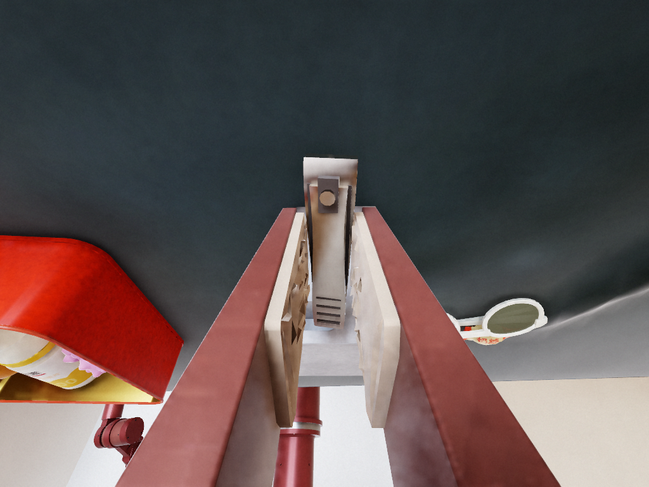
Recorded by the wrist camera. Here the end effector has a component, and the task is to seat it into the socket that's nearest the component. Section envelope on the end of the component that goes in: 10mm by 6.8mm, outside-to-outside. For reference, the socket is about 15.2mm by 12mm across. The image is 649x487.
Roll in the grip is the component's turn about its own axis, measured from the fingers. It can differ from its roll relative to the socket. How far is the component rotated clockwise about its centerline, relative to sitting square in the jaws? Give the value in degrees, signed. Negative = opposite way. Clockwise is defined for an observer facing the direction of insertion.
9

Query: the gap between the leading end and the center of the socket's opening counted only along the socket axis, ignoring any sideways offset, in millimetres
10.9

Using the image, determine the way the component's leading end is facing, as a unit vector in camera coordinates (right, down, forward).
[0.01, 0.80, 0.60]

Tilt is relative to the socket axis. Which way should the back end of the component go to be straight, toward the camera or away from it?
Toward the camera, by 12°.

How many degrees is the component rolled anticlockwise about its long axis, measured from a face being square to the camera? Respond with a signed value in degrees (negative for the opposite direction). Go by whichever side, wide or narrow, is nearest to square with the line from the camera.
-8

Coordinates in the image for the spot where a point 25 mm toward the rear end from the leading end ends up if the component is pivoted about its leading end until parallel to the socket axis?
(329, 279)

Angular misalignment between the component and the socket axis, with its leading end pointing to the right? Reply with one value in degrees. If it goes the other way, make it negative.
-1

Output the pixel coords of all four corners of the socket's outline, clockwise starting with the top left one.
(295, 301), (334, 300), (334, 330), (293, 330)

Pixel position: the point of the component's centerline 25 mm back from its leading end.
(330, 264)

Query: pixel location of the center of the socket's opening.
(314, 315)

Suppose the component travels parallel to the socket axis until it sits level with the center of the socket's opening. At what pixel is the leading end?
(330, 335)

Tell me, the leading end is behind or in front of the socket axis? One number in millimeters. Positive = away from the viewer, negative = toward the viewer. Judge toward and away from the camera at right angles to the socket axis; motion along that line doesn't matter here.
-8.2

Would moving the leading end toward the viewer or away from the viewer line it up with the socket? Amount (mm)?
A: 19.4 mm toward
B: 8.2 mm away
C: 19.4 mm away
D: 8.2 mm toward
B

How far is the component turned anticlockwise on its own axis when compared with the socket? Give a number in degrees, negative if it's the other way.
-8

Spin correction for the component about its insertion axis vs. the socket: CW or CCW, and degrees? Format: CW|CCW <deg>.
CCW 8
